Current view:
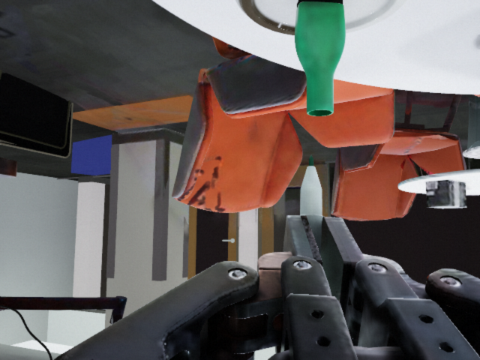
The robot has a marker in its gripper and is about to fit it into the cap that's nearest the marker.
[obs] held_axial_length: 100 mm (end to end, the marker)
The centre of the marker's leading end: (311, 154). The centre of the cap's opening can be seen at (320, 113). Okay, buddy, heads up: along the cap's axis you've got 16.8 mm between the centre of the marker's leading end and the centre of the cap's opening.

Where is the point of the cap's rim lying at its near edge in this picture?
(320, 109)
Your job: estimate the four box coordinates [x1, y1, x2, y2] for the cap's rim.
[308, 109, 331, 116]
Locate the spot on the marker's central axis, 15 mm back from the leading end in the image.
(311, 191)
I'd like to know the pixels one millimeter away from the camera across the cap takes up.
0.7
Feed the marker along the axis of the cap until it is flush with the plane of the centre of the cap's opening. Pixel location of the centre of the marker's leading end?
(311, 113)
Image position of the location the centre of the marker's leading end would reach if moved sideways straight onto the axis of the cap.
(320, 154)
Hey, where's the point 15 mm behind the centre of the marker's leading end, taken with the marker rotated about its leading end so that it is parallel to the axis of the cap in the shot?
(311, 192)
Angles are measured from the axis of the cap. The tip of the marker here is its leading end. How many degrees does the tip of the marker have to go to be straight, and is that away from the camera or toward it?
5°, toward the camera
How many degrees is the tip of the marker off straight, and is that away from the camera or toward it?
5°, away from the camera
